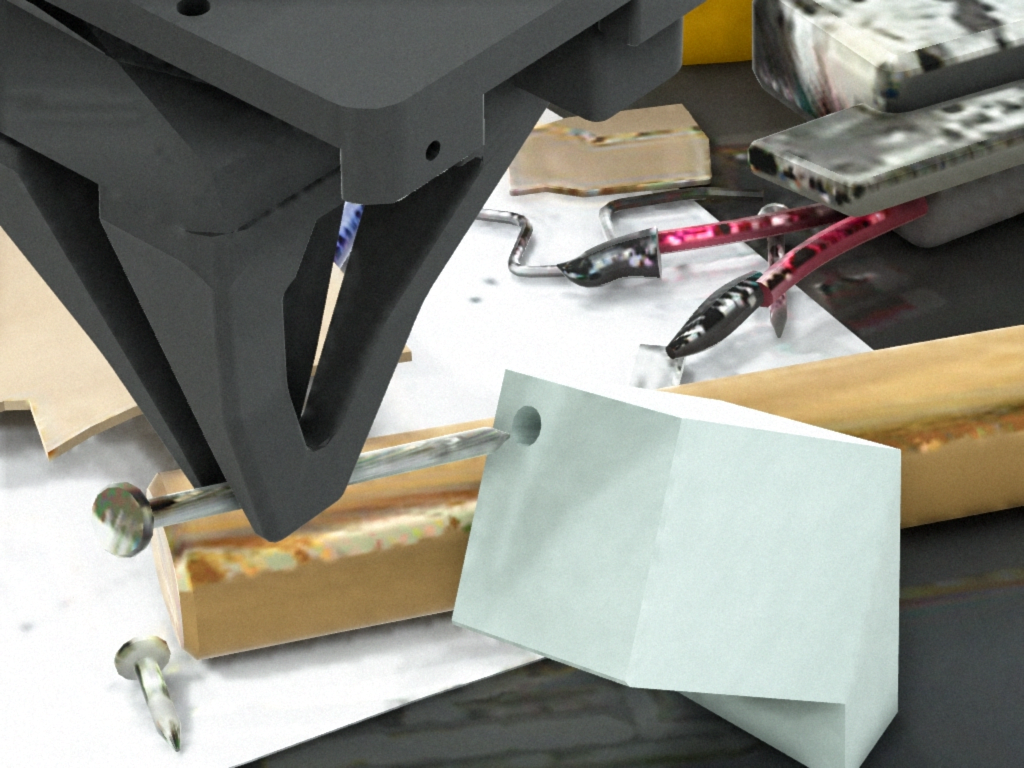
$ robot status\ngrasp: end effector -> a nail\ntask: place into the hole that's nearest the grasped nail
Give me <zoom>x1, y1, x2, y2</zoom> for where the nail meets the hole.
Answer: <zoom>330, 290, 600, 560</zoom>
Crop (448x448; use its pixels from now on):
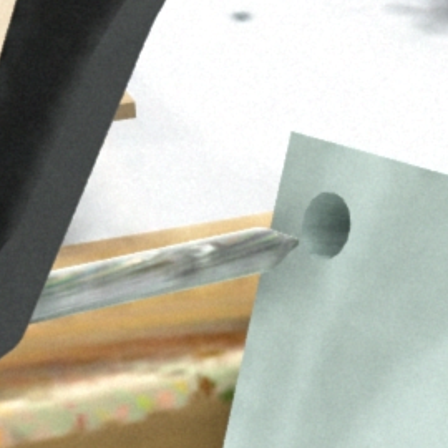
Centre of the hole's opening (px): (326, 225)
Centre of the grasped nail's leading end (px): (295, 242)
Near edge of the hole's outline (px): (350, 229)
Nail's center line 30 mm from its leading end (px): (91, 286)
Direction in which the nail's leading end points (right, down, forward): [0.58, -0.11, 0.81]
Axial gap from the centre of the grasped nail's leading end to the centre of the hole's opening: 2.4 mm
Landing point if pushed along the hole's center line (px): (315, 244)

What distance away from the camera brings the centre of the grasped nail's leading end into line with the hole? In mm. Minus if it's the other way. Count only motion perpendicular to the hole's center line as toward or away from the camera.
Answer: -1.1

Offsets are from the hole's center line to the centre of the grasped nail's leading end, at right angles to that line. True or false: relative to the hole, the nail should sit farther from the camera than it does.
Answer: False

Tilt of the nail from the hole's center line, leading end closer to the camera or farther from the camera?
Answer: Farther

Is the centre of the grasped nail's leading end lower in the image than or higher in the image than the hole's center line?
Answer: Lower

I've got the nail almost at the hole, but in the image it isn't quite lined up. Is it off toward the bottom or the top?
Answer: bottom

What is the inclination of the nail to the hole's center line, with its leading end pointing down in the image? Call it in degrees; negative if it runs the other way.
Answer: -12

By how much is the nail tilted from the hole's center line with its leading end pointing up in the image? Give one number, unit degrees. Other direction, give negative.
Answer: 12
